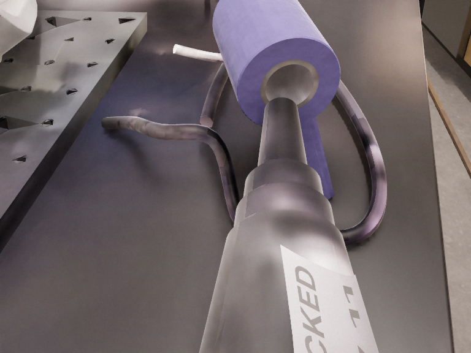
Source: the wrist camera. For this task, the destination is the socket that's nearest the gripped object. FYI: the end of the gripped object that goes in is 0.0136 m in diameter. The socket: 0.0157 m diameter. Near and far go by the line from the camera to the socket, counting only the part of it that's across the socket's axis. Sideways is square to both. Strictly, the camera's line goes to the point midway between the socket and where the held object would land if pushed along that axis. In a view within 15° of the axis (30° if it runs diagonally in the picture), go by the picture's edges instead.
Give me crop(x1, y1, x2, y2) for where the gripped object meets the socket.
crop(150, 0, 380, 230)
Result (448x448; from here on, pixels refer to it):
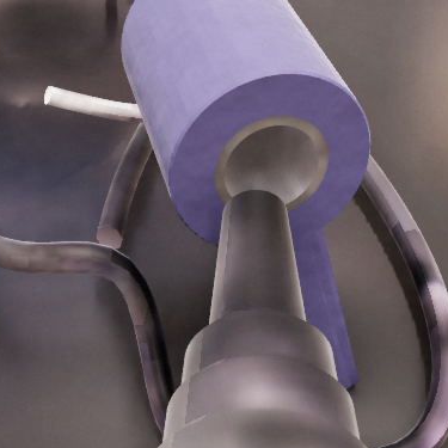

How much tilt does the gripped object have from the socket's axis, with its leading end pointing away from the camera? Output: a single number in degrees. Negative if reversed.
0

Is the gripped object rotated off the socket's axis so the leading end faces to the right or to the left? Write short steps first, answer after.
Leading end at (254, 214)
30 mm back along its center line: (258, 364)
If it were straight, that would be at (314, 343)
The difference has a component of 60.1 px to the left
At about 7.5 px/mm, that's 60.1 / 7.5 = 8.0 mm
Its rear end leans asin(8.0 / 30) = 15° that way, so its leading end points to the right
=> Right
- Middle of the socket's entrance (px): (271, 168)
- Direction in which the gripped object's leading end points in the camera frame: [0.04, -0.77, 0.64]
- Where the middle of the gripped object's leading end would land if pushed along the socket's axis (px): (240, 183)
